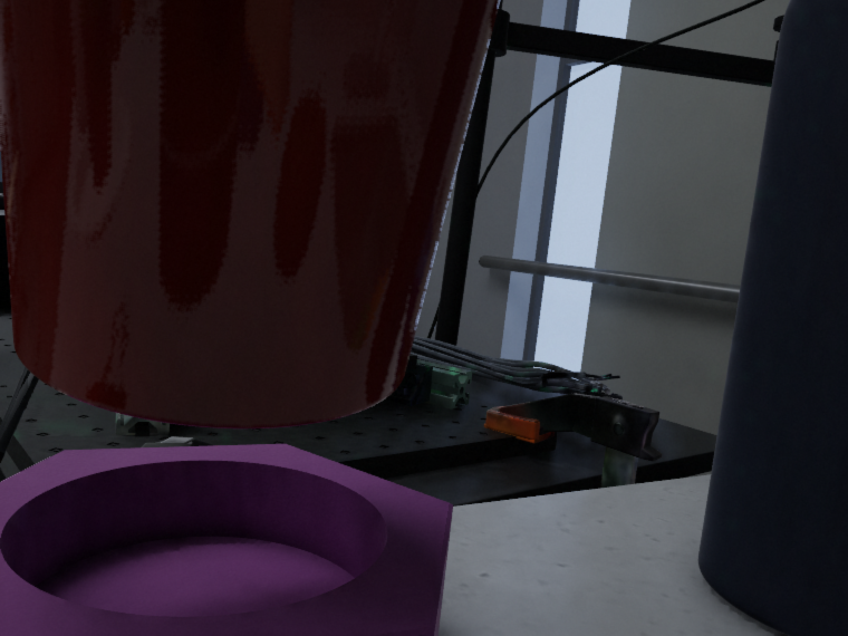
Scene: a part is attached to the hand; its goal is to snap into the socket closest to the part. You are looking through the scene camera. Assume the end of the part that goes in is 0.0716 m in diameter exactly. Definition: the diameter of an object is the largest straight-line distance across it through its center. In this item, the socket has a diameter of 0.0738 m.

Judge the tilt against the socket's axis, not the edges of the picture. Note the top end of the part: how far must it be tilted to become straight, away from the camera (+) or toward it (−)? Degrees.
11°
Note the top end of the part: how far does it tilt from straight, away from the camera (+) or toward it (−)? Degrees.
-11°
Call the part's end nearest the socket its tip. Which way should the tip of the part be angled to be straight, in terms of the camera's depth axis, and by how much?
Toward the camera, 11°
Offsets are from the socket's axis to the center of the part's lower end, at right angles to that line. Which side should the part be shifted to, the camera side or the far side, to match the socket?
The far side, 8.2 mm.
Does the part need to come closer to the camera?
No.
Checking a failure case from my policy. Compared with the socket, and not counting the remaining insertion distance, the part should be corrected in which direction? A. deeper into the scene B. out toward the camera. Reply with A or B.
A
